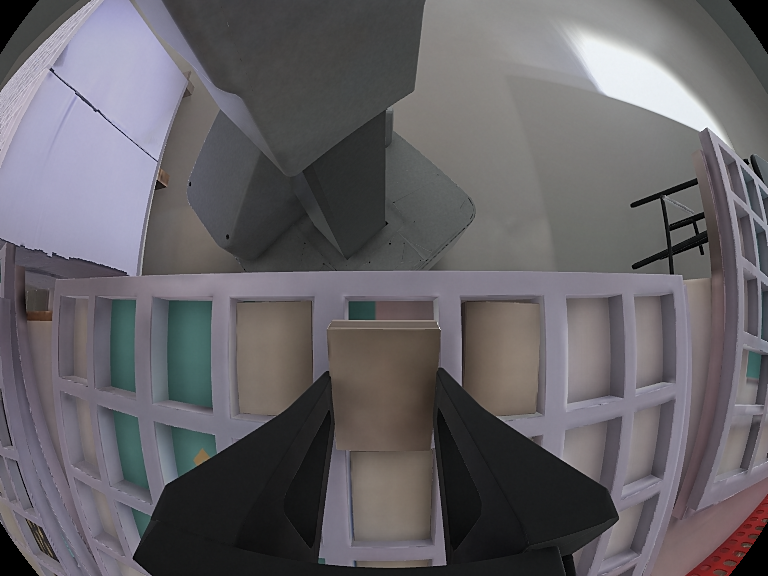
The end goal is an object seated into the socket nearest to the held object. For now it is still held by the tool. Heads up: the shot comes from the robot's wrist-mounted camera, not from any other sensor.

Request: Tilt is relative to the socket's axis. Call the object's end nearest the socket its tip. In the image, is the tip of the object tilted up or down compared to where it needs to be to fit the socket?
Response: up

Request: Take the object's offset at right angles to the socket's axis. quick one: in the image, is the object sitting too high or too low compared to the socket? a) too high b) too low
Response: b

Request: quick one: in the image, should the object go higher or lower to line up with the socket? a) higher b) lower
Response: a

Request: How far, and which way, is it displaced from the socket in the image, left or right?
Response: 3.4 mm left

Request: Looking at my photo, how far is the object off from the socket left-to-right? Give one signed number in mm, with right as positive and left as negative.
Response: -3.4 mm

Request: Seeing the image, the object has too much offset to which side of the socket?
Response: The left
